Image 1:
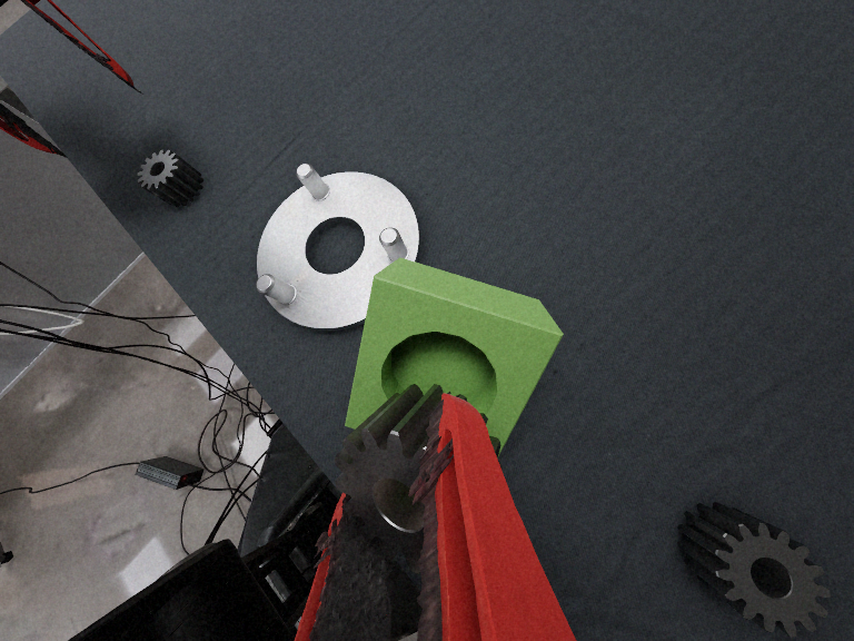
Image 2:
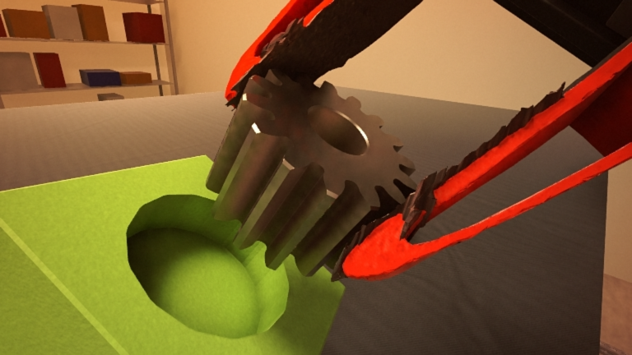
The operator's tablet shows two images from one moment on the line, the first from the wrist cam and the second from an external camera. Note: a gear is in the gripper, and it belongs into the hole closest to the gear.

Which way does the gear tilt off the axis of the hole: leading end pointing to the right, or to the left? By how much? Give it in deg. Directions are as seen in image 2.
Right, 4°

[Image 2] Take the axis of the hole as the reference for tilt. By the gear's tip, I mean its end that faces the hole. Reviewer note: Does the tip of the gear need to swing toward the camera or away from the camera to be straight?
The tip needs to swing 17° toward the camera.

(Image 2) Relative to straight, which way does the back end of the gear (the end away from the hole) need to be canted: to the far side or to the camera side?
Far side

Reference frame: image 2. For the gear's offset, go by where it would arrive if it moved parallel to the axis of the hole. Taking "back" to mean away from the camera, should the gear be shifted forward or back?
forward
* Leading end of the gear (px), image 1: [437, 441]
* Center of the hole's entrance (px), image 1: [437, 385]
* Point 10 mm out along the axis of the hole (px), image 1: [434, 400]
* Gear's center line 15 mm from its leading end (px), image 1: [417, 474]
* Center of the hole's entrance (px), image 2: [219, 254]
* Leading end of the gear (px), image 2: [287, 201]
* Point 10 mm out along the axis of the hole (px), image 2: [238, 230]
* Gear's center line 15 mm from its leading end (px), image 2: [315, 162]
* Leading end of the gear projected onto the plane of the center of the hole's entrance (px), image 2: [238, 259]
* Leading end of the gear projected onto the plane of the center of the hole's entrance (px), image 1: [444, 396]
